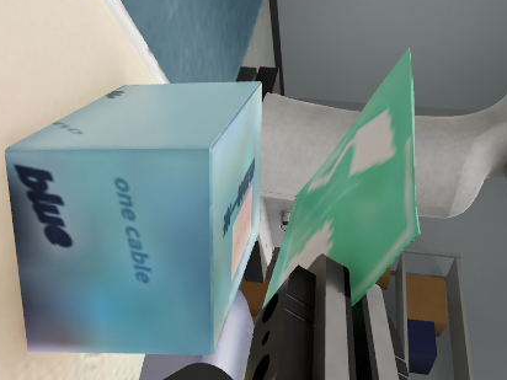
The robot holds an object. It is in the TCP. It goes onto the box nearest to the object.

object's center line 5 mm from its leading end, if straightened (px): (331, 200)
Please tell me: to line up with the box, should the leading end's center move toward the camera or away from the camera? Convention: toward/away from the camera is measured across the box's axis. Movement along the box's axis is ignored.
away
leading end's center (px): (316, 198)
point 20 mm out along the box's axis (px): (293, 203)
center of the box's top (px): (241, 198)
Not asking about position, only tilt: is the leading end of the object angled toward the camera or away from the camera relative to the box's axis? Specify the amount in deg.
16° toward
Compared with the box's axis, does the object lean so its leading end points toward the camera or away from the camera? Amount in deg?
16° toward
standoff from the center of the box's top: 3.0 cm
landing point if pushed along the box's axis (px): (229, 190)
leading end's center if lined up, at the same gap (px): (319, 206)
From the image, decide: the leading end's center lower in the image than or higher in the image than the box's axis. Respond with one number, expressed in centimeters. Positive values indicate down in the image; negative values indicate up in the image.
-0.2
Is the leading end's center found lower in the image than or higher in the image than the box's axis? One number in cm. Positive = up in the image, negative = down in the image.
0.2
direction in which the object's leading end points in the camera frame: [-0.86, -0.50, -0.05]
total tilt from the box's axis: 28°
